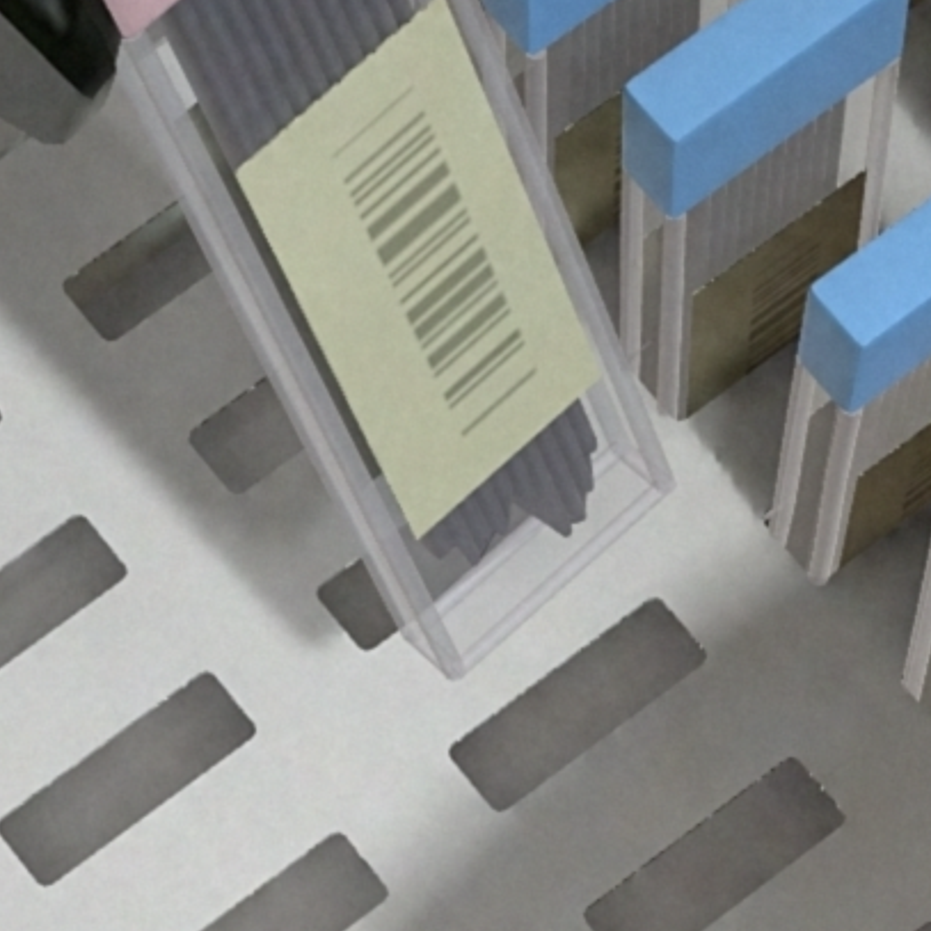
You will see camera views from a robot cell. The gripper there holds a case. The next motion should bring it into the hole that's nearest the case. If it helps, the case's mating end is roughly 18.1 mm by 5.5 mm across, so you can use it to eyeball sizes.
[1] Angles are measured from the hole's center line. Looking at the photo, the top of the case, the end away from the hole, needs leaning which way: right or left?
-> right
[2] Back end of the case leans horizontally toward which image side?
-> Left
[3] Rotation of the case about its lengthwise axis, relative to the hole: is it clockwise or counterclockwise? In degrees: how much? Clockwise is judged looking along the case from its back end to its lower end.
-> Counterclockwise, 4°
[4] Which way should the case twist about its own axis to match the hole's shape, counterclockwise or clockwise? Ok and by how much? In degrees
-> Clockwise, 4°
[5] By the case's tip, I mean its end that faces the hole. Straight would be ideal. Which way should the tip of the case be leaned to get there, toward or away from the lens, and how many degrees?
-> Away from the lens, 10°
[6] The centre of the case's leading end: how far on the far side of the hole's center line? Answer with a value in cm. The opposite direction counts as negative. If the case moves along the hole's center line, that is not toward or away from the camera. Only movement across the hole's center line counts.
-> -0.2
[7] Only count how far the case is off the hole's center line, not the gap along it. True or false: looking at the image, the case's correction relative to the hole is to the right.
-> True
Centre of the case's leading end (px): [541, 564]
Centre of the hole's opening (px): [577, 703]
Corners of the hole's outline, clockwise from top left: [441, 749], [656, 591], [713, 658], [498, 818]
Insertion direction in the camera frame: [0.06, 0.34, 0.94]
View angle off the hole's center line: 20°
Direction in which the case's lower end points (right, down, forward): [0.29, 0.49, 0.82]
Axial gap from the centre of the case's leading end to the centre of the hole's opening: 3.1 cm
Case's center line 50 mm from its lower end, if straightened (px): [543, 198]
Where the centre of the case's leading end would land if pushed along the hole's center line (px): [540, 738]
